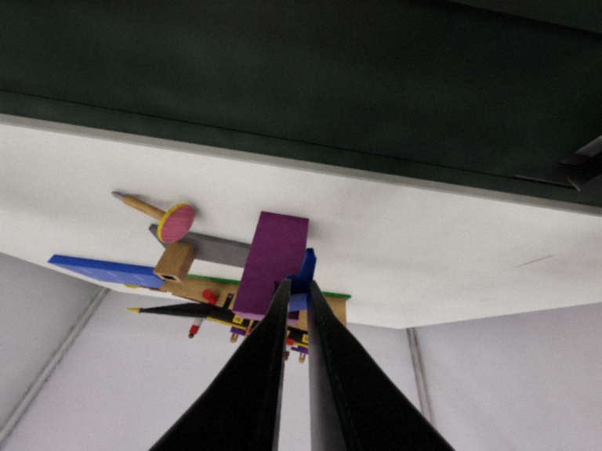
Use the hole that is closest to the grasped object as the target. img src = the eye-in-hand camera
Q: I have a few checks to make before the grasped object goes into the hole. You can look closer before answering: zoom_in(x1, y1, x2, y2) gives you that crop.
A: zoom_in(240, 210, 350, 320)
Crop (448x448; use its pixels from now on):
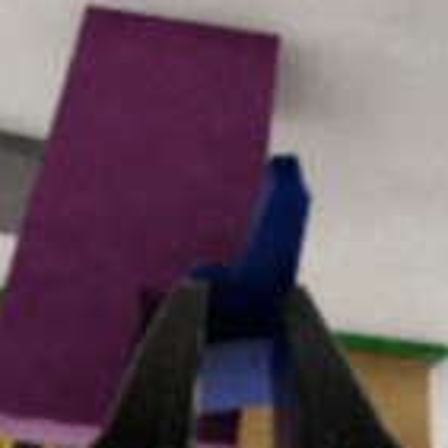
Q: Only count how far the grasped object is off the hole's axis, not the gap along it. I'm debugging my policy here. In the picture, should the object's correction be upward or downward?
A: Upward
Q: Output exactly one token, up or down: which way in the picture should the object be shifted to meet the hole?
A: up
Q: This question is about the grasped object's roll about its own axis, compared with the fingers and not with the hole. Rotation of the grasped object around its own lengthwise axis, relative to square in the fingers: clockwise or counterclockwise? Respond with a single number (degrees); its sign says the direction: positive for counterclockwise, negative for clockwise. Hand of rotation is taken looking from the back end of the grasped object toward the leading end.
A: 8.9
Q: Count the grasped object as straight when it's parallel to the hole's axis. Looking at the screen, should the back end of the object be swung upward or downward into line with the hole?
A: downward
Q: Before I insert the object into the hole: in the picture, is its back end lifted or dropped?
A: Lifted
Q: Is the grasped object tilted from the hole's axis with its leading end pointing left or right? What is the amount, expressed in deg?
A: 4.4 deg right
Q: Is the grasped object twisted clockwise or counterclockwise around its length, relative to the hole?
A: counterclockwise
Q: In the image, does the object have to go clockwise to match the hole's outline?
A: Yes.
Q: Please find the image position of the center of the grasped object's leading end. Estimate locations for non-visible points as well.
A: [235, 371]
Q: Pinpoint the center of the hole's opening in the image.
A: [177, 334]
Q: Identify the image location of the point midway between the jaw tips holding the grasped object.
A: [243, 261]
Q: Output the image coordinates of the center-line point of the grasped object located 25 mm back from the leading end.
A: [239, 305]
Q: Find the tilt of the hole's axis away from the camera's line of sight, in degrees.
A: 13.2
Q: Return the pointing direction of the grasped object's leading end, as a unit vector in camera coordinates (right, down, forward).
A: [-0.04, 0.69, 0.73]
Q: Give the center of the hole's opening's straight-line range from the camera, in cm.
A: 14.4 cm
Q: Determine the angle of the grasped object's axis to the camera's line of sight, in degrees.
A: 20.6
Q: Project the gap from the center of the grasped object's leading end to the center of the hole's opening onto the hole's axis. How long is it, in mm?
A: Hard to tell when looking along the axis: about 7 to 22 mm. A look from the side would help.
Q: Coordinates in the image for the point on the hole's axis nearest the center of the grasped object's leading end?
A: [180, 319]
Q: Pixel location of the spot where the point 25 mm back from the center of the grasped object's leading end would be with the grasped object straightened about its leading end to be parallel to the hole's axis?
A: [253, 336]
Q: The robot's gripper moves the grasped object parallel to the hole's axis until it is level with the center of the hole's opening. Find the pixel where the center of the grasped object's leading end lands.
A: [228, 383]
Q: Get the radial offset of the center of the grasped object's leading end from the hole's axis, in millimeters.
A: 12.6
